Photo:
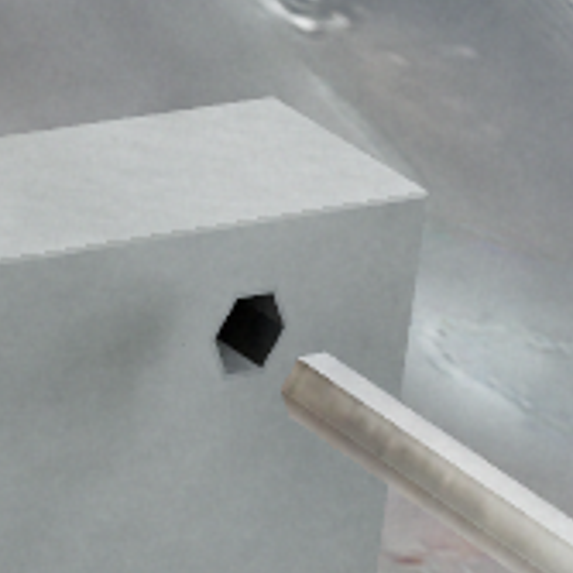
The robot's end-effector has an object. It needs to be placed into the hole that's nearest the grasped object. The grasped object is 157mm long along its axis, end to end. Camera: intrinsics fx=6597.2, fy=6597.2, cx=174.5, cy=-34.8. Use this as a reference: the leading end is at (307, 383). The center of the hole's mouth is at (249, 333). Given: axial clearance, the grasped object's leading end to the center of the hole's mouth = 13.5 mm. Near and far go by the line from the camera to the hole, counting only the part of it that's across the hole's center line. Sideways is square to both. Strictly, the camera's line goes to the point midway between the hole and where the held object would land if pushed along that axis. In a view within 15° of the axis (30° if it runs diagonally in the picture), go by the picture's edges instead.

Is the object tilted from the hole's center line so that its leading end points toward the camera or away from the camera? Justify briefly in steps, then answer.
If it were straight, the object would be seen about 44° from end-on
It's seen about 46° from end-on
Its rear end leans 46 - 44 = 2° away from the camera, so its leading end points toward the camera
=> Toward
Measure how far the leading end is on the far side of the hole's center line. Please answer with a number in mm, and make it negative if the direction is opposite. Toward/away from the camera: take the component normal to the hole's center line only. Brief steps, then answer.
Leading end at (307, 383), hole at (249, 333)
Gap along the axis ≈ 13.5 mm
Pushed straight in, it lands at (210, 320)
Its miss has a component of 39.7 px toward the camera
Scale that way ≈ 8.85 px/mm
Offset = 39.7 / 8.85 = 4.5 mm
=> -4.5
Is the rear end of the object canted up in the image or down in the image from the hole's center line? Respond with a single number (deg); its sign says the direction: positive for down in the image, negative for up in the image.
1
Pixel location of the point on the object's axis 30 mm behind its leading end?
(537, 542)
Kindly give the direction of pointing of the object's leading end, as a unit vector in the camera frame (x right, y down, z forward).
[-0.58, -0.36, 0.73]
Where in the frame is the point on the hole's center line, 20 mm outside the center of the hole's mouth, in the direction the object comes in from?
(393, 428)
